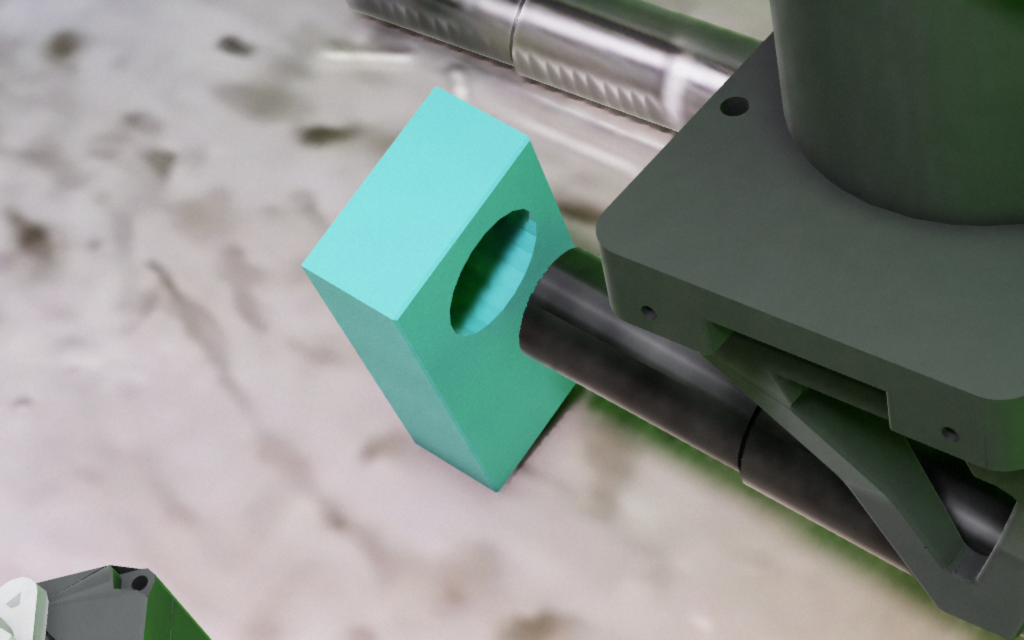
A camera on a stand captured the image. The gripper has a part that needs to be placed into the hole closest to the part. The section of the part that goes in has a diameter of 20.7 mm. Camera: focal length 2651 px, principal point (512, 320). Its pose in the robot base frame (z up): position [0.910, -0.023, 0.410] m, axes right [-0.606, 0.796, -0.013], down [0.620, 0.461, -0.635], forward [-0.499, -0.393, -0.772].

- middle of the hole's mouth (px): (493, 272)
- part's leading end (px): (551, 300)
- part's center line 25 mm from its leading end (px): (671, 364)
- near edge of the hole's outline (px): (467, 258)
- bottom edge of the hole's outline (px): (458, 335)
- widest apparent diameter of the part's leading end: 120 px
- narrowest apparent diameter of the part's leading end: 46 px
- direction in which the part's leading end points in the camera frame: [-0.81, -0.44, 0.39]
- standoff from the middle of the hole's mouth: 8.8 mm
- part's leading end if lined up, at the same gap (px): (535, 296)
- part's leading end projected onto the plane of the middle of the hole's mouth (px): (510, 276)
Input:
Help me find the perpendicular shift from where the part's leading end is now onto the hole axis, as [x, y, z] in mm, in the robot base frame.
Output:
[4.6, 0.0, 5.3]
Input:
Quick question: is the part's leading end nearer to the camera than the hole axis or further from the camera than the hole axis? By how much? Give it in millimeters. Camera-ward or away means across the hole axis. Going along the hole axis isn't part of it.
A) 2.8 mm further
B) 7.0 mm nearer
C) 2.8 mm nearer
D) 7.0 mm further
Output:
D
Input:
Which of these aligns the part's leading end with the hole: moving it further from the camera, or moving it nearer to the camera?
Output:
nearer
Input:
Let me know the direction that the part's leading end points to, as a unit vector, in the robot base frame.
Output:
[0.02, -1.00, -0.01]
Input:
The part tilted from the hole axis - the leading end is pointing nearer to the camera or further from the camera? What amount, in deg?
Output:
nearer, 0.2 degrees
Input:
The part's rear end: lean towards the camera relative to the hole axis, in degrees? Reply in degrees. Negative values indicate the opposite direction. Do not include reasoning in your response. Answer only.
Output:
-0.2
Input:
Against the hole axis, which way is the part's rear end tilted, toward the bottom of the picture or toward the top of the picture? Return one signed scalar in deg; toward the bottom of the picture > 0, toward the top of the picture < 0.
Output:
-1.5
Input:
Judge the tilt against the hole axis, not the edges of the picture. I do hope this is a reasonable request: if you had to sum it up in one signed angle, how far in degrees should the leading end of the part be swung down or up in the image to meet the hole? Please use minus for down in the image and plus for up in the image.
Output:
+1.5°
